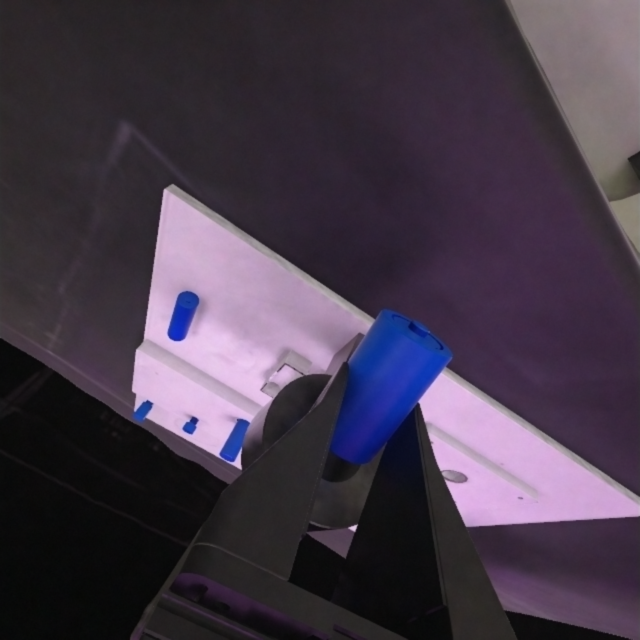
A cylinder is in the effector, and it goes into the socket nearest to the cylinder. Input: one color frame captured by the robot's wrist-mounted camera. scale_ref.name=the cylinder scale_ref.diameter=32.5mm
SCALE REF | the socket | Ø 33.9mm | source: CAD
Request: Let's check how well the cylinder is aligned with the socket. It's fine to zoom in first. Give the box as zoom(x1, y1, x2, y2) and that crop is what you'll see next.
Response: zoom(260, 330, 490, 560)
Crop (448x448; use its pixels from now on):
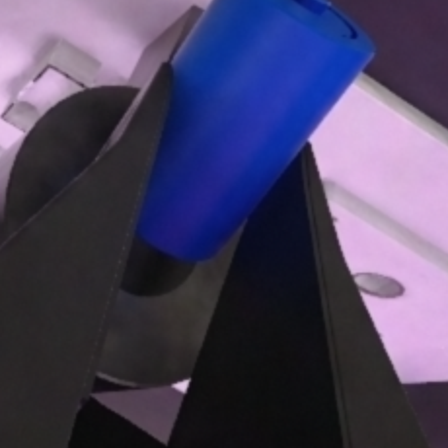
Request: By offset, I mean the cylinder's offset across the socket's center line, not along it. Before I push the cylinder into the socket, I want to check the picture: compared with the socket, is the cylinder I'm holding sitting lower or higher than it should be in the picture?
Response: higher
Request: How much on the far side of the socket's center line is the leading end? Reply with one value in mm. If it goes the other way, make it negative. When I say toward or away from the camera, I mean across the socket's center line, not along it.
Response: 1.6
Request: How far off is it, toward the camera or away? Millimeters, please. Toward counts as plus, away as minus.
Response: -1.6 mm
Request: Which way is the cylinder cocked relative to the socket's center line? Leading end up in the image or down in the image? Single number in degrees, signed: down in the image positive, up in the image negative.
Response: 23
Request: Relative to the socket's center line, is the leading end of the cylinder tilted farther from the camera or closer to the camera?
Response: closer
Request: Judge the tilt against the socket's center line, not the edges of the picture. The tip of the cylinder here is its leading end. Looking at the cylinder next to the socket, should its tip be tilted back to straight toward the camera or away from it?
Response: Its tip should be tilted back away from the camera.
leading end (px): (162, 203)
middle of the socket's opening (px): (142, 217)
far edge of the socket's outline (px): (193, 192)
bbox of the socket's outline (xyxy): [77, 147, 202, 296]
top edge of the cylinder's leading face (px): (115, 153)
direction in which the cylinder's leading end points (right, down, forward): [-0.48, 0.82, 0.31]
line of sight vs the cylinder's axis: 58°
